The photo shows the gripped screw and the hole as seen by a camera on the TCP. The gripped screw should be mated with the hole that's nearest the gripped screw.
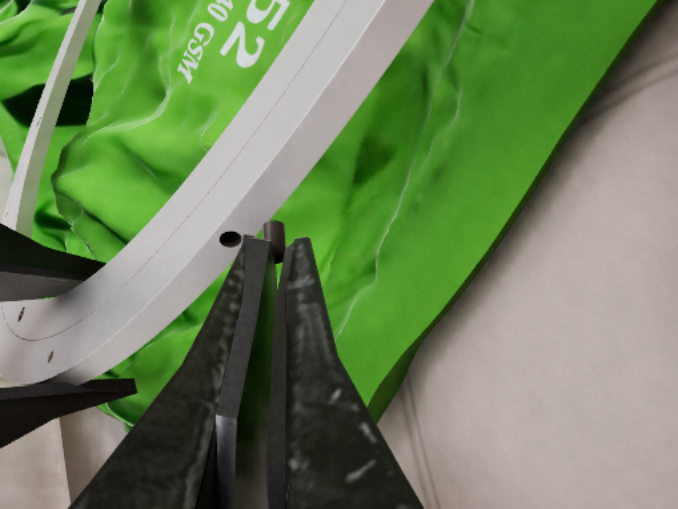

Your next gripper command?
Swing the gripped screw's rear end 13 degrees towards the camera, pivoting on its leading end. Move the gripped screw 8.4 mm left and 6.4 mm away from the camera. Then guide it straight in.

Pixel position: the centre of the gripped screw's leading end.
x=273, y=226

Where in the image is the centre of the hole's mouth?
x=230, y=239

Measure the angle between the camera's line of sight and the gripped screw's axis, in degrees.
56

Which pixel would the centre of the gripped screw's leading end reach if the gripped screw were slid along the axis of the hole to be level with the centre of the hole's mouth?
x=272, y=212
